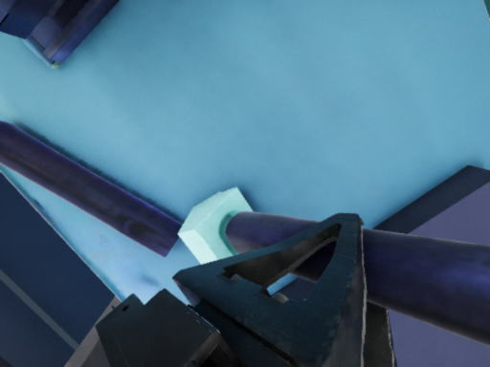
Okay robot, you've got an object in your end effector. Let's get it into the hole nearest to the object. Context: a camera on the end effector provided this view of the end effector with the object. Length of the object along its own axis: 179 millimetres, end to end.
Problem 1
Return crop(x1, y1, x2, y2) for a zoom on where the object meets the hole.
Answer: crop(160, 70, 400, 310)
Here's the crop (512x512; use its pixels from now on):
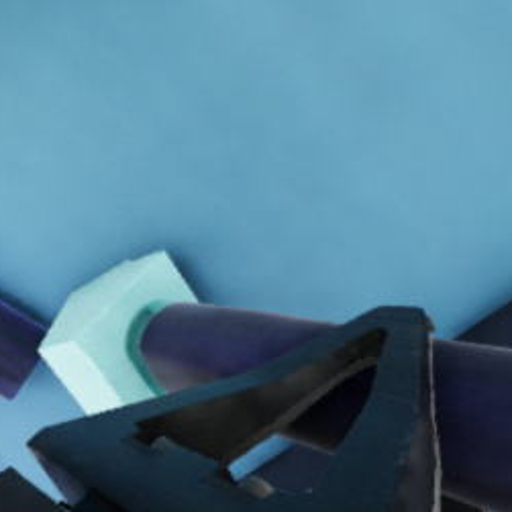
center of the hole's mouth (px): (166, 349)
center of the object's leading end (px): (176, 347)
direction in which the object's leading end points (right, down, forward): [-0.59, 0.01, 0.81]
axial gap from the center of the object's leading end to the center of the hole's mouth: 5.8 mm
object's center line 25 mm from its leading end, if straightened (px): (227, 337)
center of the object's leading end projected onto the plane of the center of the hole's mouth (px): (165, 349)
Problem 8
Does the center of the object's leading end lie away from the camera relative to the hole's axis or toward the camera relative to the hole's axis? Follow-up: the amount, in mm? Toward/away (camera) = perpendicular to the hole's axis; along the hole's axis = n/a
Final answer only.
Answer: 0.2 mm toward
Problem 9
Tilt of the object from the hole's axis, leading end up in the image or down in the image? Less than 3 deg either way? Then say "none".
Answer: up
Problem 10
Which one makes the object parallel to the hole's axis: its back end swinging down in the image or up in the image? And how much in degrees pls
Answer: 14.6 deg up
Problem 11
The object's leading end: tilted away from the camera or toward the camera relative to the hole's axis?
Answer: away
